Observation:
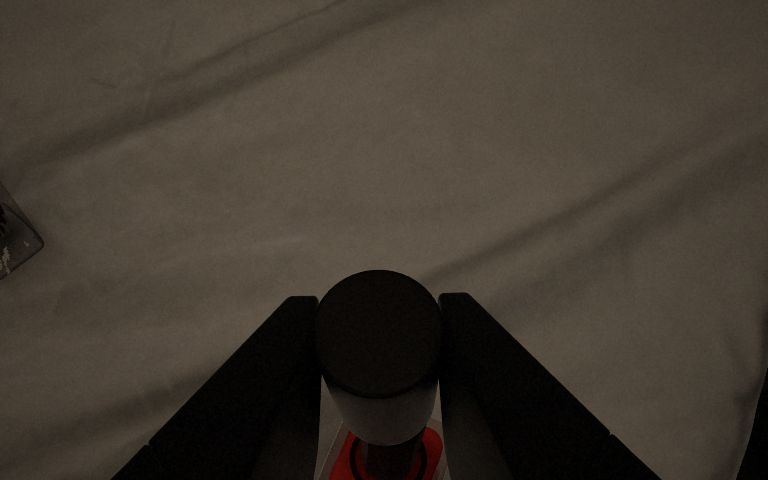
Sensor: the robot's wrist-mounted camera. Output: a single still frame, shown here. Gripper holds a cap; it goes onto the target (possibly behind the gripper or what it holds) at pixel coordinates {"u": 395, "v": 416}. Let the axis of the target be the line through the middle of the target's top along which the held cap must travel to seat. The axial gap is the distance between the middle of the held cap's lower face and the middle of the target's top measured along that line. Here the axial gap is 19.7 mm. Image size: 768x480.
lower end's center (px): (385, 394)
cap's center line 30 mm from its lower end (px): (378, 341)
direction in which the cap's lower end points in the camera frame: [0.03, 0.44, 0.90]
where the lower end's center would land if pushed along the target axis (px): (381, 428)
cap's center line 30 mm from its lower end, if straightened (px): (394, 318)
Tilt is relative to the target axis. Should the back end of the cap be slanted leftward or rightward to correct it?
It should be slanted rightward.
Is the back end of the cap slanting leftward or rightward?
It slants leftward.
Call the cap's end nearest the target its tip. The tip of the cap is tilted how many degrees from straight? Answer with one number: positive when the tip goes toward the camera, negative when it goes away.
-7°
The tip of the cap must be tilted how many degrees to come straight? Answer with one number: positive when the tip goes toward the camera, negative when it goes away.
+7°
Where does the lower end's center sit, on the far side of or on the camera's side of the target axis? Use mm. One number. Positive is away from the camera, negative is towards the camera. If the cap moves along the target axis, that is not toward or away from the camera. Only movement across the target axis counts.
-2.8
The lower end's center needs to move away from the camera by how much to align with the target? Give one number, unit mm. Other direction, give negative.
+2.8
